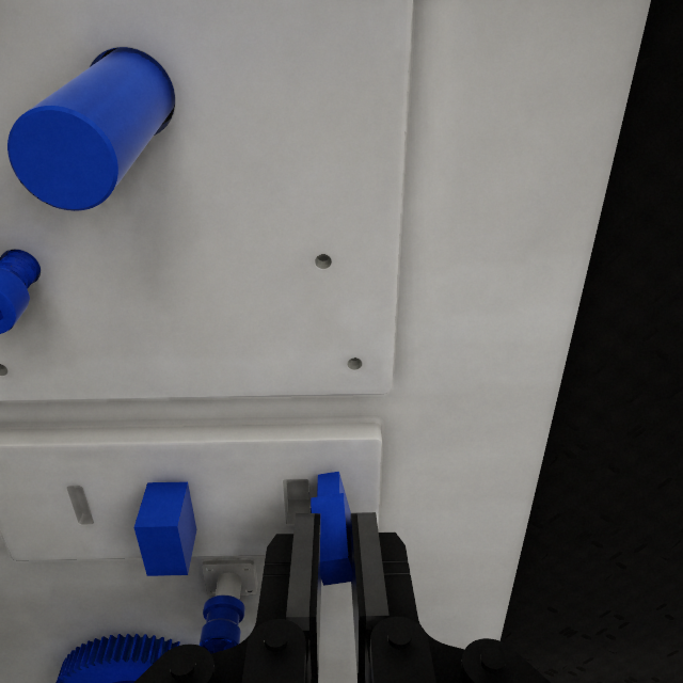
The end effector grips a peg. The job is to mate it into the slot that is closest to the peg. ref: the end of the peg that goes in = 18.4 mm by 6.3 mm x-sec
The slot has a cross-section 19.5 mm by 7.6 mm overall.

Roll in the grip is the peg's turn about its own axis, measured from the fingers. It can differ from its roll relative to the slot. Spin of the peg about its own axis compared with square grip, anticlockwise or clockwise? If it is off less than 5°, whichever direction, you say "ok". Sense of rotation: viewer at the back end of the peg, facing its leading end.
anticlockwise

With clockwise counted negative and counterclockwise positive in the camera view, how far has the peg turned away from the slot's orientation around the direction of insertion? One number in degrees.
+11.5°

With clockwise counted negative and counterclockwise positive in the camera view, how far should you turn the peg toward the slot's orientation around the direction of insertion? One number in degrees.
-11.5°

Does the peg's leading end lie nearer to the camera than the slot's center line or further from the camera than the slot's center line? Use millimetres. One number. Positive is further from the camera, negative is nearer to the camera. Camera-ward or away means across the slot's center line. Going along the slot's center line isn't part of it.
-5.4

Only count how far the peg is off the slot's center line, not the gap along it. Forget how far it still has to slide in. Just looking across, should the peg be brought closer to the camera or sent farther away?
farther away

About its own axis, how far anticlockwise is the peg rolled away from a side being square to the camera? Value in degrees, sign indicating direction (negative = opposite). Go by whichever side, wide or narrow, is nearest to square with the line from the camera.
11.5

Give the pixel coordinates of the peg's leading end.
[334, 494]

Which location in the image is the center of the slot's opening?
[297, 502]

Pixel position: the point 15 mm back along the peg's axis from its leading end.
[335, 535]

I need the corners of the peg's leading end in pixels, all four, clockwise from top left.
[317, 474], [339, 471], [351, 514], [331, 517]

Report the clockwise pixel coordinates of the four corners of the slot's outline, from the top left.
[282, 480], [308, 479], [310, 524], [286, 525]

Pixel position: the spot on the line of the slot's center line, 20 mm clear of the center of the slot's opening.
[294, 558]

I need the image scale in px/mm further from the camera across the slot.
2.3

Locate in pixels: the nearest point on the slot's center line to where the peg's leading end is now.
[296, 507]

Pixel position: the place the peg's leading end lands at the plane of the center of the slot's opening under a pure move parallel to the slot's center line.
[334, 490]

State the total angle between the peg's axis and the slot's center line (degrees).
0.7
